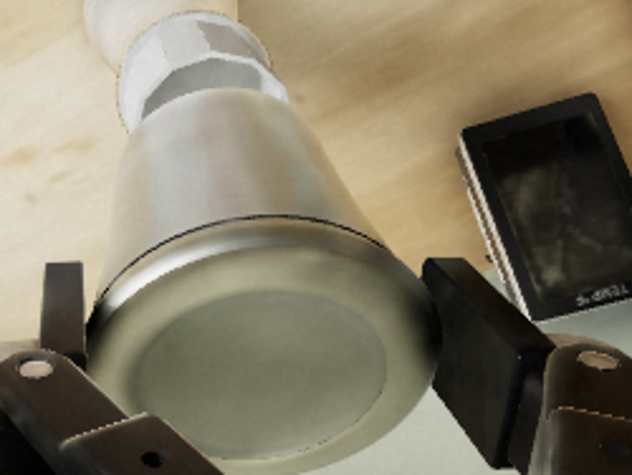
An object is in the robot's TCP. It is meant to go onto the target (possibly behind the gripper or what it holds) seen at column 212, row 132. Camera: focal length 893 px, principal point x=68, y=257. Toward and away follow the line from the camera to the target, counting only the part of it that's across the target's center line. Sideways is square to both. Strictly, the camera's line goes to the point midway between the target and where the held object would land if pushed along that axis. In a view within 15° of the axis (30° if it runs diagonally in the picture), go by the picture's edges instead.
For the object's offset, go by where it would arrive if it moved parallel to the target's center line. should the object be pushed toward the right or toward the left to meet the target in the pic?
toward the right

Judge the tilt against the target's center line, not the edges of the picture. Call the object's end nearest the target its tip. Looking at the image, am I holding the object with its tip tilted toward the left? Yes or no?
No

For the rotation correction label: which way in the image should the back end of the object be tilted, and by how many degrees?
Right, 6°

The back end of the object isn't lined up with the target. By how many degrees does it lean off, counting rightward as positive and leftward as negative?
-6°

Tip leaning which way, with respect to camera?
Toward the camera.

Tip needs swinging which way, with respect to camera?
Away from the camera.

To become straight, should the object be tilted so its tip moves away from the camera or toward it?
It should be tilted so its tip moves away from the camera.
